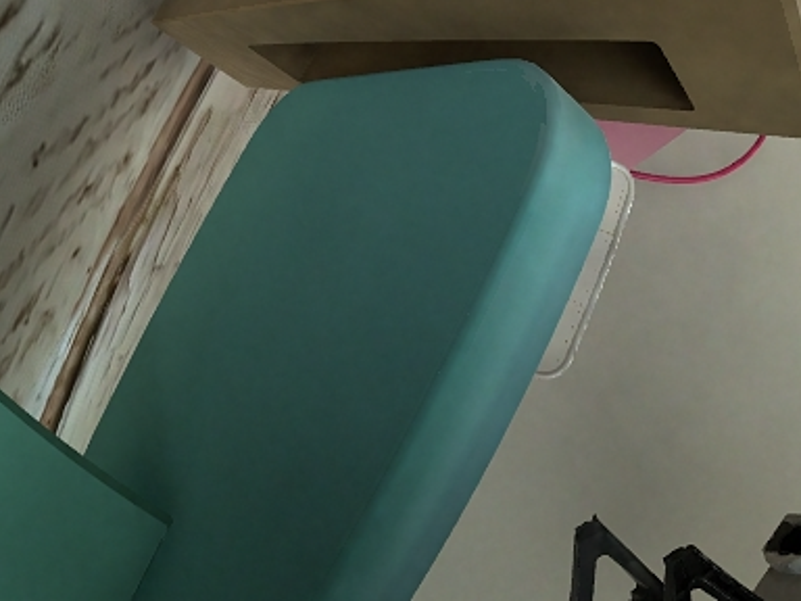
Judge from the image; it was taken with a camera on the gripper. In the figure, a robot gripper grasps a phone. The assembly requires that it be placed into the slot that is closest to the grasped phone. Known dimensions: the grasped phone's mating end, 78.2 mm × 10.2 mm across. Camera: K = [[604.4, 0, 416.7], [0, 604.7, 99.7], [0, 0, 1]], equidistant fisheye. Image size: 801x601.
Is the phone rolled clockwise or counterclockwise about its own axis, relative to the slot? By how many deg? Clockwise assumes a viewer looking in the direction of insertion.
counterclockwise, 11°
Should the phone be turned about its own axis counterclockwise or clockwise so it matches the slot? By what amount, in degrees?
clockwise, 11°
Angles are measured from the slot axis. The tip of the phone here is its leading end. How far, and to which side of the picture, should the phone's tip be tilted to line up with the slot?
4° to the left
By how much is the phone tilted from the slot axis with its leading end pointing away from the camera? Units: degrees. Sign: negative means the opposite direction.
1
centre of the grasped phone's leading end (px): (403, 90)
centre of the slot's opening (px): (411, 67)
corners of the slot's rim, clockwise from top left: (244, 44), (655, 39), (697, 111), (298, 82)
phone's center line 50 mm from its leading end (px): (237, 400)
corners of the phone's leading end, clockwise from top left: (294, 81), (539, 50), (595, 105), (334, 110)
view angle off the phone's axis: 71°
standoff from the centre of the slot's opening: 3.9 mm
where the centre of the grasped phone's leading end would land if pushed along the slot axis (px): (414, 67)
